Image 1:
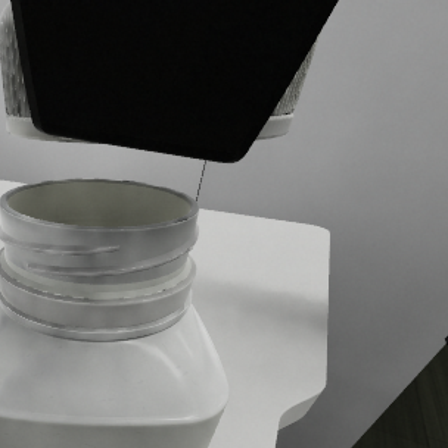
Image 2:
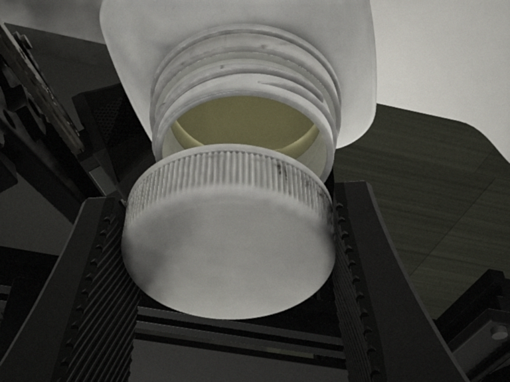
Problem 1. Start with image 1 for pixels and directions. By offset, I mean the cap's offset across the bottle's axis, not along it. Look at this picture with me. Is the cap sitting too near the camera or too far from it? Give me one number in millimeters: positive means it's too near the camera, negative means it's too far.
+3 mm
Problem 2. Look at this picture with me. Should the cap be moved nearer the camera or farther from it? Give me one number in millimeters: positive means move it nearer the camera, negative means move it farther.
-3 mm
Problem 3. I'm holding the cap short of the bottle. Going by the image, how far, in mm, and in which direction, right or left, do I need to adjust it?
6 mm, left
